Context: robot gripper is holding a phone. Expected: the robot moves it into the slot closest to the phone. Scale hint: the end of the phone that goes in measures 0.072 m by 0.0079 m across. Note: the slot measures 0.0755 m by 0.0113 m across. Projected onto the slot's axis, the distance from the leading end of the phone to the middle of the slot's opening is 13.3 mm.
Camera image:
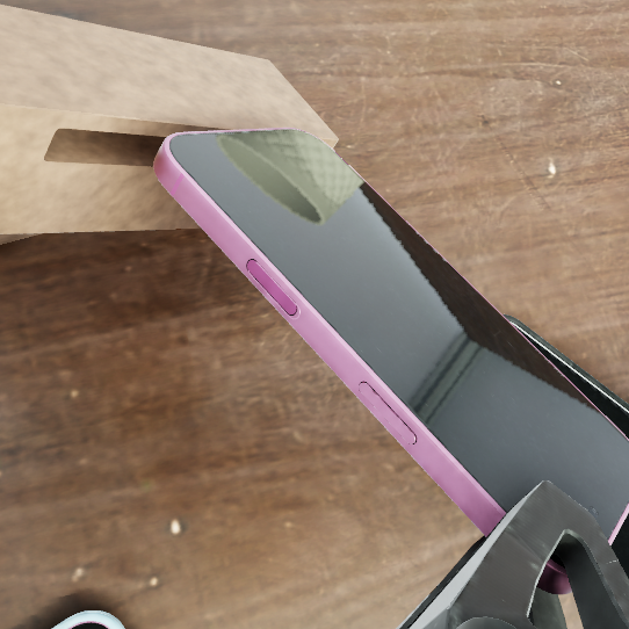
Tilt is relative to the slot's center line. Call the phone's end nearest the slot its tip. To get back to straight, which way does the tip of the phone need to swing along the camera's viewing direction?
Away from the camera
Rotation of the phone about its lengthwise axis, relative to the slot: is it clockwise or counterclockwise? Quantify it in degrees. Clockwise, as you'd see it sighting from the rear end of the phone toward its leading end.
0°
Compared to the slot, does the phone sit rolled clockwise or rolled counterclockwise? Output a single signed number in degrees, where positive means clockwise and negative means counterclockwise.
0
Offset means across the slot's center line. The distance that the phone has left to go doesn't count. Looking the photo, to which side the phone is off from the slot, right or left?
Right
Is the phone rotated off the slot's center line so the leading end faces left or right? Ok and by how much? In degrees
left, 5°
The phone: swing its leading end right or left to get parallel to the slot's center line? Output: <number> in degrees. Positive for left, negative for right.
-5
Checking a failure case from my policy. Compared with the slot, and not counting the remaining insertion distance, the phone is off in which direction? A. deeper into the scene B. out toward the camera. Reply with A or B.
B
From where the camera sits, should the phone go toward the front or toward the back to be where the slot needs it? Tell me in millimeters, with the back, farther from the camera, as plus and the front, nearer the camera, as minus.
+4.4 mm
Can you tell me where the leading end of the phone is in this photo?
x=232, y=138
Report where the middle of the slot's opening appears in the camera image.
x=166, y=152
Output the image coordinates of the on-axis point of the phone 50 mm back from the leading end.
x=347, y=255
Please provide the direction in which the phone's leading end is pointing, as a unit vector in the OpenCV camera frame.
[-0.68, -0.69, 0.25]
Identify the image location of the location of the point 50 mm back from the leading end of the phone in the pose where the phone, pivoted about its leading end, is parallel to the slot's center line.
x=329, y=258
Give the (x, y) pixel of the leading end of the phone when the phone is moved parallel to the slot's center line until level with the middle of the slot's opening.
x=209, y=109
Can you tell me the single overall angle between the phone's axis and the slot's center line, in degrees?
9°
